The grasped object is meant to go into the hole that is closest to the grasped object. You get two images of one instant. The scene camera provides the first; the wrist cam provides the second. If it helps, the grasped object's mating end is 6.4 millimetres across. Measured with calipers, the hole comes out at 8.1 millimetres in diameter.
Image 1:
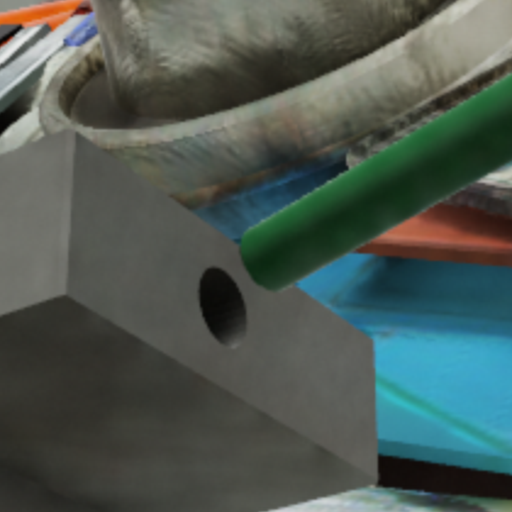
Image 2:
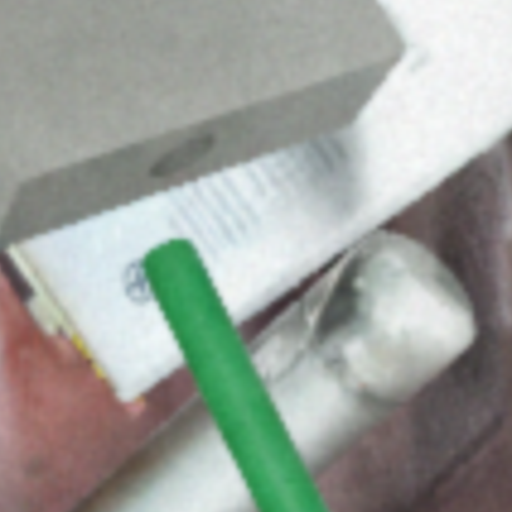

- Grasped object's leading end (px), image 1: [260, 263]
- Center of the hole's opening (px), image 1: [223, 307]
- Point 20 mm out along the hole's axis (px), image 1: [400, 250]
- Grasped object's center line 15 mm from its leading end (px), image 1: [385, 190]
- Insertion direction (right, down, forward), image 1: [-0.85, 0.26, 0.46]
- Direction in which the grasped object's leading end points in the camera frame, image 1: [-0.76, 0.41, 0.50]
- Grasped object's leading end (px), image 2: [165, 252]
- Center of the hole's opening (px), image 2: [183, 156]
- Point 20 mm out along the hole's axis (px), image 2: [273, 306]
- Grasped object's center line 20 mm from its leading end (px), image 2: [242, 407]
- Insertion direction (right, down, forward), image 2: [-0.52, -0.80, 0.31]
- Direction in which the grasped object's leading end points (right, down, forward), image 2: [-0.45, -0.76, 0.47]
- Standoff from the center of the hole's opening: 9 mm
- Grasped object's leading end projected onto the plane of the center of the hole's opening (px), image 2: [124, 181]
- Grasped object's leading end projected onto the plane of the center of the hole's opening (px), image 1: [177, 290]
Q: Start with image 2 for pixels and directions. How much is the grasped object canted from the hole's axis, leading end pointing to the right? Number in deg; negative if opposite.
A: 4
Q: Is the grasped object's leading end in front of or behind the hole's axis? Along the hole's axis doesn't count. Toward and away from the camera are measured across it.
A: In front
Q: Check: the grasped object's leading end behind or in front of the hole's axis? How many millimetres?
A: 3 mm in front
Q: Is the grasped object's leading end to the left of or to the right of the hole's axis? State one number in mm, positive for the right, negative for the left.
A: -7
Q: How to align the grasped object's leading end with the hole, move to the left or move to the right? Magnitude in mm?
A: 7 mm right
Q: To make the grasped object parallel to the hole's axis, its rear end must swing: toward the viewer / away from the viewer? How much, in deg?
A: 10° away
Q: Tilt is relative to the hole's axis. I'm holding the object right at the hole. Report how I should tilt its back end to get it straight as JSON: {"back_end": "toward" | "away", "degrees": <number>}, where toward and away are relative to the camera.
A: {"back_end": "away", "degrees": 10}
